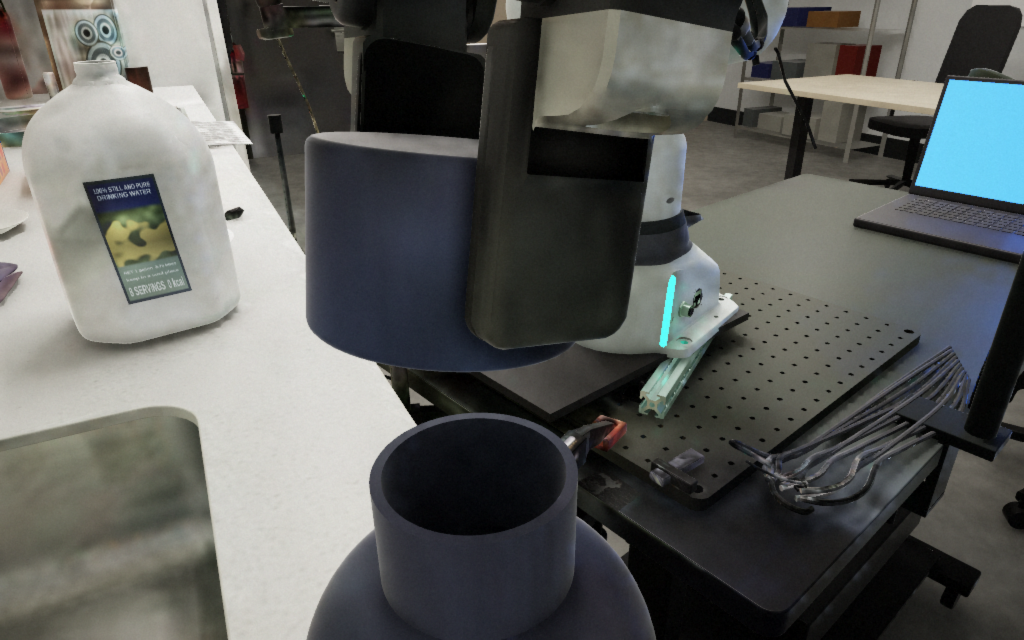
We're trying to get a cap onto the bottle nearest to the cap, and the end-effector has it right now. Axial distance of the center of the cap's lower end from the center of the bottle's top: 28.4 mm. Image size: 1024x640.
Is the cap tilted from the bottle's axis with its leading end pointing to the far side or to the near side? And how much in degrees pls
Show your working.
Leading end at (445, 322)
20 mm back along its center line: (453, 196)
If it were straight, that would be at (438, 199)
The difference has a component of 4.3 px to the far side
At about 1.78 px/mm, that's 4.3 / 1.78 = 2.4 mm
Its top leans asin(2.4 / 20) = 7° that way, so its leading end points to the near side
=> near side, 7°
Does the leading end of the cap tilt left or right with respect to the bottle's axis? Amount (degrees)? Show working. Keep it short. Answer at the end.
Leading end at (445, 322)
20 mm back along its center line: (453, 196)
If it were straight, that would be at (438, 199)
The difference has a component of 14.9 px right
At about 6.81 px/mm, that's 14.9 / 6.81 = 2.2 mm
Its top leans asin(2.2 / 20) = 6° that way, so its leading end points left
=> left, 6°
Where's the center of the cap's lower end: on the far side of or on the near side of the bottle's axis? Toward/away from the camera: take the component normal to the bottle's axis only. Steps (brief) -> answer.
Leading end at (445, 322), bottle at (474, 469)
Gap along the axis ≈ 28.4 mm
Pushed straight on, it lands at (454, 468)
Its miss has a component of 2.8 px to the far side
Scale that way ≈ 3.55 px/mm
Offset = 2.8 / 3.55 = 0.8 mm
=> far side
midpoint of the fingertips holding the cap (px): (465, 301)
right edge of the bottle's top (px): (577, 462)
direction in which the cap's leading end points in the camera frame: [-0.09, 0.95, 0.31]
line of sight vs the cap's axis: 72°
